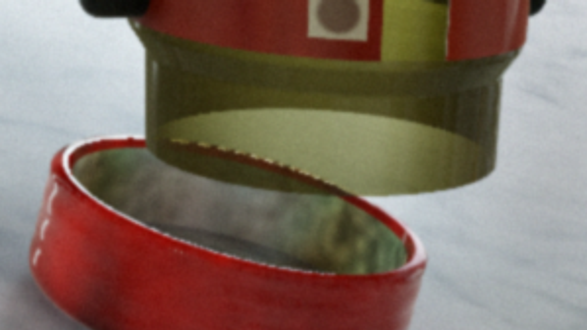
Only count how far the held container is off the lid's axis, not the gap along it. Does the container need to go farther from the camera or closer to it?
Closer to the camera, by 2.8 mm.
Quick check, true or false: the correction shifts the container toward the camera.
True
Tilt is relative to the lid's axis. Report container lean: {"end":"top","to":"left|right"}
{"end":"top","to":"left"}
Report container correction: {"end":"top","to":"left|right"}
{"end":"top","to":"right"}
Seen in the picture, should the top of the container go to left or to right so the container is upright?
right
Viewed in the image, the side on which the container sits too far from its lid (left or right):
Right
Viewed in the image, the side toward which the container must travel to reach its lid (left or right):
Left
